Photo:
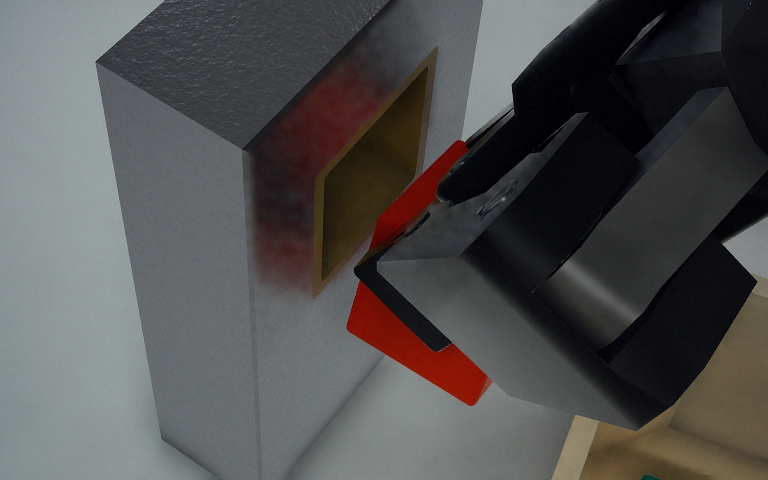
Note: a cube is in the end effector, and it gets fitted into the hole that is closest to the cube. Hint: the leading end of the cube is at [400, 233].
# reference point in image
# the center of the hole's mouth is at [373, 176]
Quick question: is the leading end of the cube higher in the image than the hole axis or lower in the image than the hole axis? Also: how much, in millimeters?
6.5 mm lower

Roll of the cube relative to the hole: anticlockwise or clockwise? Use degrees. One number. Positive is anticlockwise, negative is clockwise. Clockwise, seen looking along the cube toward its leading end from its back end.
-14.2

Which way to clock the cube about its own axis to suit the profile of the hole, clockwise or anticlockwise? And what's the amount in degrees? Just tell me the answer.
14.2° anticlockwise

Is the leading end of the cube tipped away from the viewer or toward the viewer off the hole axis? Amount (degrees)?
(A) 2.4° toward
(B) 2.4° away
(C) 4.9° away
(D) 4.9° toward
A

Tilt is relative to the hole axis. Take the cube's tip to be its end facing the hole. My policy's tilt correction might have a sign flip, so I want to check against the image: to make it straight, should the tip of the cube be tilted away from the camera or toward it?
The tip should be tilted away from the camera.

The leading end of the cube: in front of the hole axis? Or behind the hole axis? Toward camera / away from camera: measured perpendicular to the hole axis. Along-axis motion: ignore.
Behind

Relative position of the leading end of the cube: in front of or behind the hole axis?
Behind

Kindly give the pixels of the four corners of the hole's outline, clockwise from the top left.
[428, 64], [415, 176], [321, 283], [324, 176]

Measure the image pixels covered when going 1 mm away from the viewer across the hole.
1.8

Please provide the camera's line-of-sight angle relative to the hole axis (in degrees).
71.4

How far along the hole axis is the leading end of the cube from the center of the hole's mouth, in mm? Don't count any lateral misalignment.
5.1 mm

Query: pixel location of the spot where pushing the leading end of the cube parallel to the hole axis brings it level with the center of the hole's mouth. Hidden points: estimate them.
[377, 220]

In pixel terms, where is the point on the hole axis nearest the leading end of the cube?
[397, 190]
